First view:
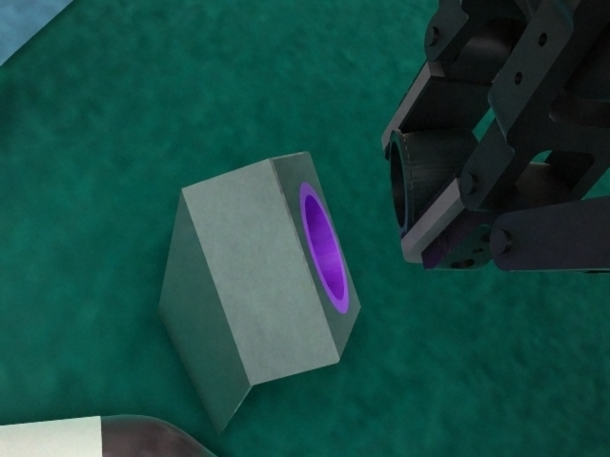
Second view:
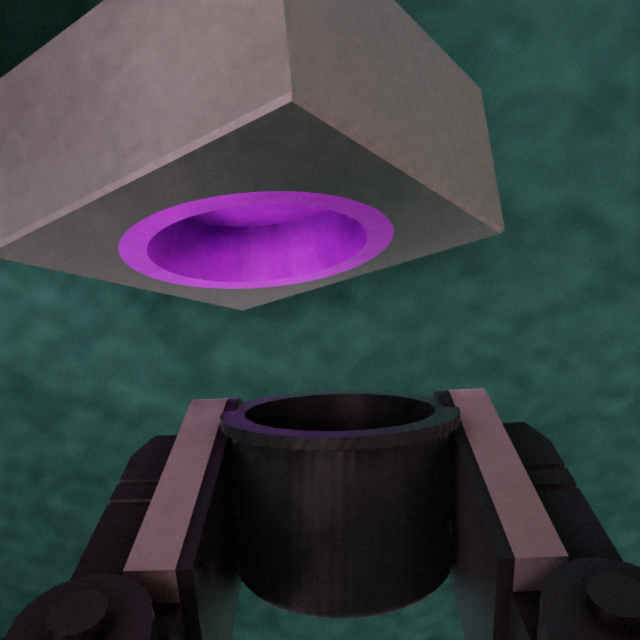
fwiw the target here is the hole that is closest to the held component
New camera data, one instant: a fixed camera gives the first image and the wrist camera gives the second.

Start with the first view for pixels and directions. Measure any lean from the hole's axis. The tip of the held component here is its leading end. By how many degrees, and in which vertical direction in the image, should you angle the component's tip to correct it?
12° down

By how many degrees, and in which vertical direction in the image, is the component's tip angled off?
12° up

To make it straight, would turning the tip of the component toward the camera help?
No

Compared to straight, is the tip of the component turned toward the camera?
Yes

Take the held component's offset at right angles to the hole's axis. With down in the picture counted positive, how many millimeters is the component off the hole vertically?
-11 mm
